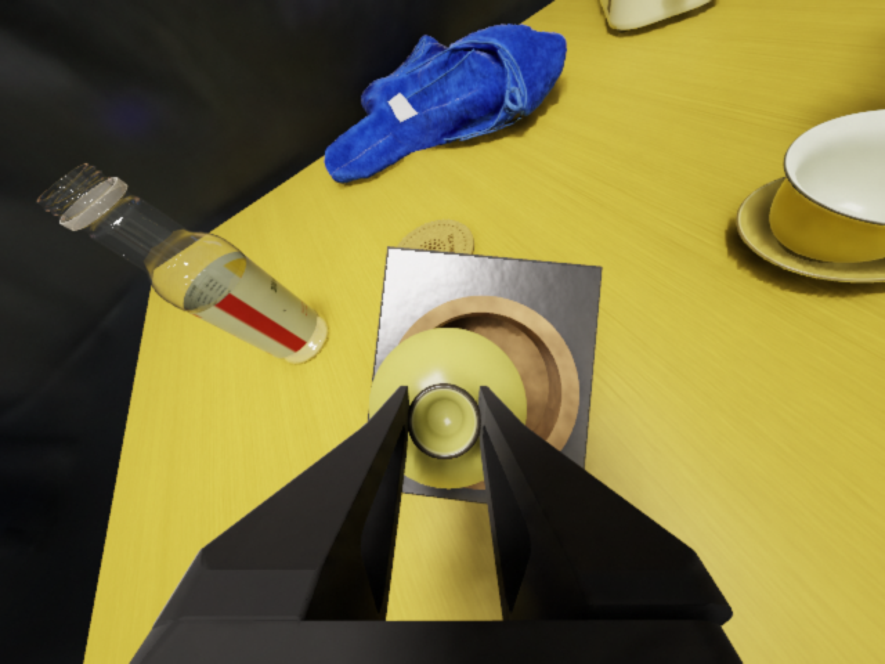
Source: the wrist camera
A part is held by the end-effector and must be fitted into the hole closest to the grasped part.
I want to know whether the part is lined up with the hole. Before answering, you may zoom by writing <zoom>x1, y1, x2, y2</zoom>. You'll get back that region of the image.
<zoom>250, 130, 700, 580</zoom>
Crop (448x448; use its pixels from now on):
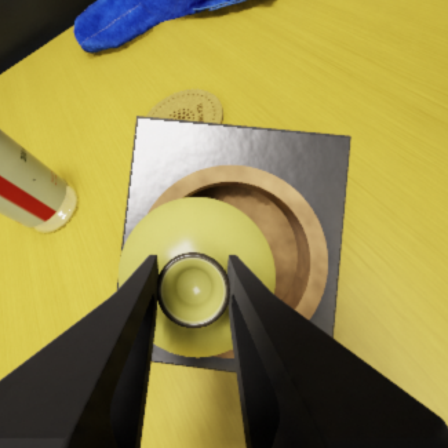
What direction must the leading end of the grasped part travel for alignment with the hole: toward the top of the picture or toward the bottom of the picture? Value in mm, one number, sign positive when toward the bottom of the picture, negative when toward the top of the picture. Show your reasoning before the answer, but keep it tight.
Leading end at (195, 274), hole at (230, 260)
Gap along the axis ≈ 1.4 mm
Pushed straight in, it lands at (196, 274)
Its miss has a component of 14.2 px toward the bottom of the picture
Scale that way ≈ 2.05 px/mm
Offset = 14.2 / 2.05 = 6.9 mm
Answer: -6.9
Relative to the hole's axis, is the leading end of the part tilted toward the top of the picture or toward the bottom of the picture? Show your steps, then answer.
Leading end at (195, 274)
30 mm back along its center line: (193, 288)
If it were straight, that would be at (194, 291)
The difference has a component of 2.6 px toward the top of the picture
At about 2.62 px/mm, that's 2.6 / 2.62 = 1.0 mm
Its back end leans asin(1.0 / 30) = 2° that way, so its leading end points toward the bottom of the picture
Answer: Down
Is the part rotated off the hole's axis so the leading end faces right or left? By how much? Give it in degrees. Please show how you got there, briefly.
Leading end at (195, 274)
30 mm back along its center line: (193, 288)
If it were straight, that would be at (194, 291)
The difference has a component of 0.8 px left
At about 2.59 px/mm, that's 0.8 / 2.59 = 0.3 mm
Its back end leans asin(0.3 / 30) = 1° that way, so its leading end points right
Answer: 1° right
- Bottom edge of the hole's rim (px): (230, 340)
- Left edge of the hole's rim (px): (151, 259)
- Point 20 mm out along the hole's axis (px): (234, 267)
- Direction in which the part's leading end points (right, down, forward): [0.05, 0.07, 1.00]
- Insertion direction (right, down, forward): [0.04, 0.04, 1.00]
